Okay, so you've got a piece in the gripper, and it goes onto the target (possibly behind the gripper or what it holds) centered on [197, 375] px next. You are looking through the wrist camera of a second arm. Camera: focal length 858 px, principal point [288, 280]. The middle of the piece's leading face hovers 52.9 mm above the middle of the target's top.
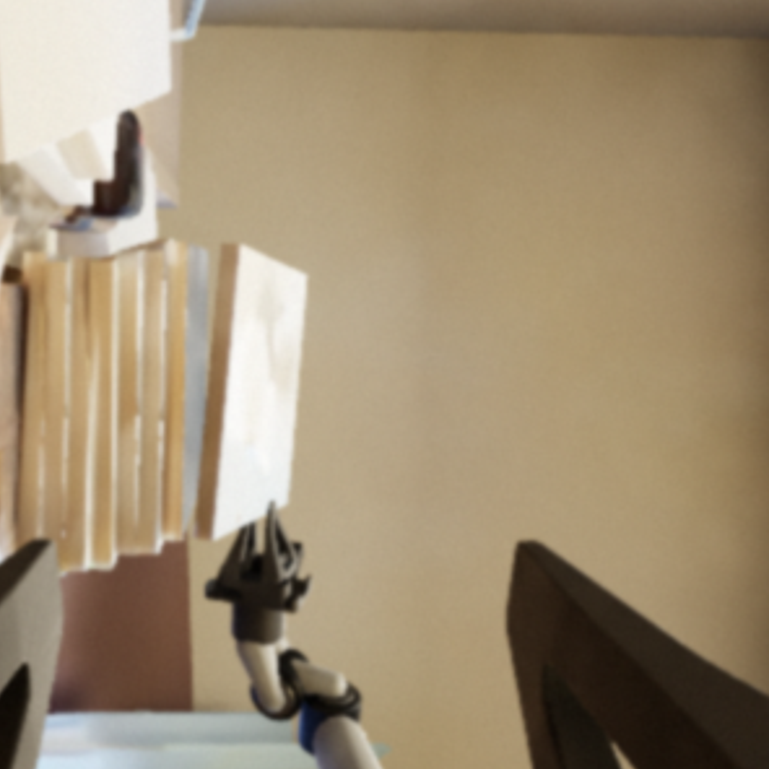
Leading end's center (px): [249, 387]
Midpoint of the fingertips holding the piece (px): [261, 499]
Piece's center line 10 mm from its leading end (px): [258, 388]
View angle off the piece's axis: 72.0 degrees
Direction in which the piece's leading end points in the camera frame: [-0.96, -0.06, 0.28]
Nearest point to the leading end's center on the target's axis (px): [249, 376]
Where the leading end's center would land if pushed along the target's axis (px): [197, 386]
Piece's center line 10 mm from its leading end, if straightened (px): [259, 387]

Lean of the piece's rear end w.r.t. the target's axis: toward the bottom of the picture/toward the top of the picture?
Down

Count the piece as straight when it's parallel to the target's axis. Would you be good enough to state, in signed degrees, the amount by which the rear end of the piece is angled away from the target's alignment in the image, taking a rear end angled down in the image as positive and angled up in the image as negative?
+4.2°

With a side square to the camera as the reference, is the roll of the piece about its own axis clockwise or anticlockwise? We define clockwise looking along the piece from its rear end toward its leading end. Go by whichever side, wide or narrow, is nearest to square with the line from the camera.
Anticlockwise

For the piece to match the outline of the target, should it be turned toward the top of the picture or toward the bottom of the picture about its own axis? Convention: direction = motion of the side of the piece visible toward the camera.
Down

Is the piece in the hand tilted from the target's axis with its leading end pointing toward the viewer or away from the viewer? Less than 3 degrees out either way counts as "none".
Away
